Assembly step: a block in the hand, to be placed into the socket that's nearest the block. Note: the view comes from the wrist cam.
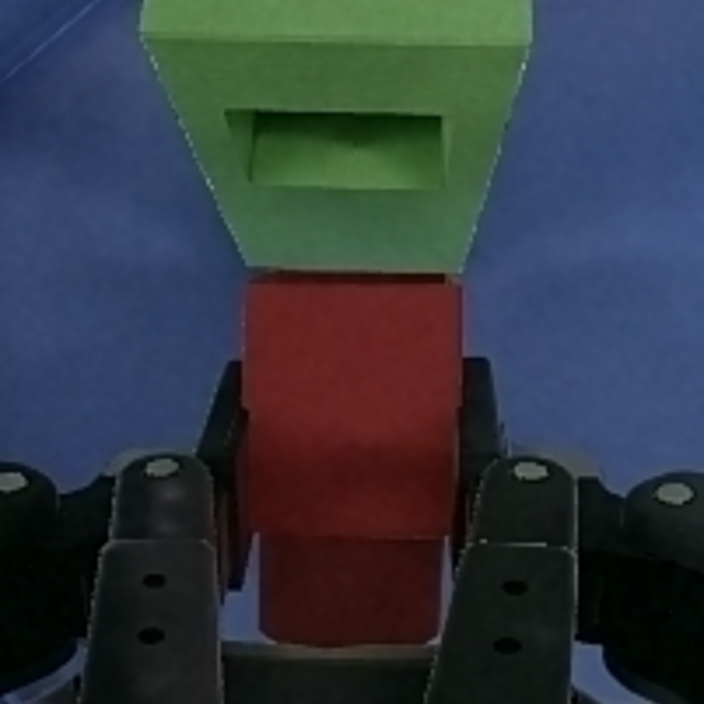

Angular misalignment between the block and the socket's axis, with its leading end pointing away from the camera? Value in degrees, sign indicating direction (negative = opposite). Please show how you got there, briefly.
If it were straight, the block would be seen about 76° from end-on
It's seen about 94° from end-on
Its rear end leans 94 - 76 = 18° away from the camera, so its leading end points toward the camera
Answer: -18
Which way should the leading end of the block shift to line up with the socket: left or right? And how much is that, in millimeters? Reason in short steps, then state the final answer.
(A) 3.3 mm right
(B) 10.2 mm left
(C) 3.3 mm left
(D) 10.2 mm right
Leading end at (358, 277), socket at (342, 153)
Gap along the axis ≈ 17.2 mm
Pushed straight in, it lands at (362, 174)
Its miss has a component of 20.6 px right
Scale that way ≈ 6.31 px/mm
Offset = 20.6 / 6.31 = 3.3 mm
Answer: C
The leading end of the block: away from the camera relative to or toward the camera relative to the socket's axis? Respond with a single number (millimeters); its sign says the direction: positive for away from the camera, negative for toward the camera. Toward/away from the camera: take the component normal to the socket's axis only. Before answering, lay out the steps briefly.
Leading end at (358, 277), socket at (342, 153)
Gap along the axis ≈ 17.2 mm
Pushed straight in, it lands at (362, 174)
Its miss has a component of 20.3 px away from the camera
Scale that way ≈ 2.14 px/mm
Offset = 20.3 / 2.14 = 9.5 mm
Answer: 9.5
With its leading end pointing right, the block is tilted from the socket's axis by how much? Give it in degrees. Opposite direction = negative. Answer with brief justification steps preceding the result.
Leading end at (358, 277)
50 mm back along its center line: (351, 577)
If it were straight, that would be at (343, 596)
The difference has a component of 8.3 px right
At about 6.51 px/mm, that's 8.3 / 6.51 = 1.3 mm
Its rear end leans asin(1.3 / 50) = 1° that way, so its leading end points left
Answer: -1
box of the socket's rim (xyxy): [222, 108, 456, 189]
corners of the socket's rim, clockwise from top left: (222, 108), (456, 114), (443, 189), (248, 184)
